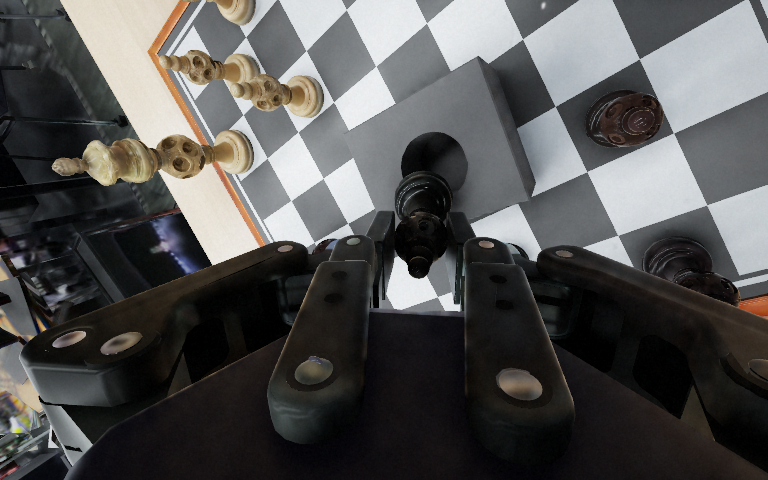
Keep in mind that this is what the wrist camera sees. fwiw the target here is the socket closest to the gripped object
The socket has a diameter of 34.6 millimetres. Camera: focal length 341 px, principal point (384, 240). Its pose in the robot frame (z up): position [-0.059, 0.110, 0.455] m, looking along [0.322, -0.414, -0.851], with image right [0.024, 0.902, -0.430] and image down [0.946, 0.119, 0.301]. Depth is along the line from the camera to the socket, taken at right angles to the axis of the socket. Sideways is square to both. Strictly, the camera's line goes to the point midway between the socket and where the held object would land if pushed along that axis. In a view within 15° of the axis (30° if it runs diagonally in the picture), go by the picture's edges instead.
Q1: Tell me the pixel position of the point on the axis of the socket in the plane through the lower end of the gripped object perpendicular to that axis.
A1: (428, 170)

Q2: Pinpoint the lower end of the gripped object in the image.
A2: (423, 198)

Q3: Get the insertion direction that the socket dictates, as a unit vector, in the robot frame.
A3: [0.00, 0.00, -1.00]

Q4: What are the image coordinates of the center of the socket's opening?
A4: (432, 168)

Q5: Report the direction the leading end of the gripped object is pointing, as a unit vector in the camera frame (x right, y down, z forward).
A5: [0.11, -0.47, 0.88]

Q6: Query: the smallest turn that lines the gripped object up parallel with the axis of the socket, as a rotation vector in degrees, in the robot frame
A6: [19, -9, 0]

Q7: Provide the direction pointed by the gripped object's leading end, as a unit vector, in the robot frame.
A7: [-0.16, -0.32, -0.94]

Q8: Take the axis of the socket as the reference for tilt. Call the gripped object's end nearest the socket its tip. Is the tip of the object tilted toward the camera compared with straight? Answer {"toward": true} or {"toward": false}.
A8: {"toward": false}

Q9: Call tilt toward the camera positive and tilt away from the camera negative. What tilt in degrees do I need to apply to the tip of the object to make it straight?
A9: +13°

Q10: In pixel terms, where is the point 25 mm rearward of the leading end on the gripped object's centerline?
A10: (422, 218)

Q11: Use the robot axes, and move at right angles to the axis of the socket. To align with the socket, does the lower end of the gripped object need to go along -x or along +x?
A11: -x

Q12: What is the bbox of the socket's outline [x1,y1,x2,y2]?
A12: [401, 131, 468, 202]

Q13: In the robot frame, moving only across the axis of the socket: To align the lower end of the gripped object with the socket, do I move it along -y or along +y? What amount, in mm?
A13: 2 mm +y

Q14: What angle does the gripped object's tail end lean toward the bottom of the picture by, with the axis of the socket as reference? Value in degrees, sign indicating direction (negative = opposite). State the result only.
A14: 17

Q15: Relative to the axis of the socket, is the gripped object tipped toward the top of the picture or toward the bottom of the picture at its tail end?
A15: Down

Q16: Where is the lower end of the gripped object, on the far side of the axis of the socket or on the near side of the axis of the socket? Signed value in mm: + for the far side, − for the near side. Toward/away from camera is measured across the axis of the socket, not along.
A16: 9

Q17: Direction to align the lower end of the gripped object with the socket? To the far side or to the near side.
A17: Near side

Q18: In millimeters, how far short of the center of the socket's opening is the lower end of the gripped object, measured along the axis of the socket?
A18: 7 mm

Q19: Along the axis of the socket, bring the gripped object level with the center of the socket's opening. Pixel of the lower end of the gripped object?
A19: (427, 195)

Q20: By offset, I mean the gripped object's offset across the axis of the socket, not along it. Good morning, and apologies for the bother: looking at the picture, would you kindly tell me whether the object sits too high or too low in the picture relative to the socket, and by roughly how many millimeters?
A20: Too low, by 11 mm

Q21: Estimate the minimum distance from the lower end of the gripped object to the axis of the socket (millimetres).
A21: 14
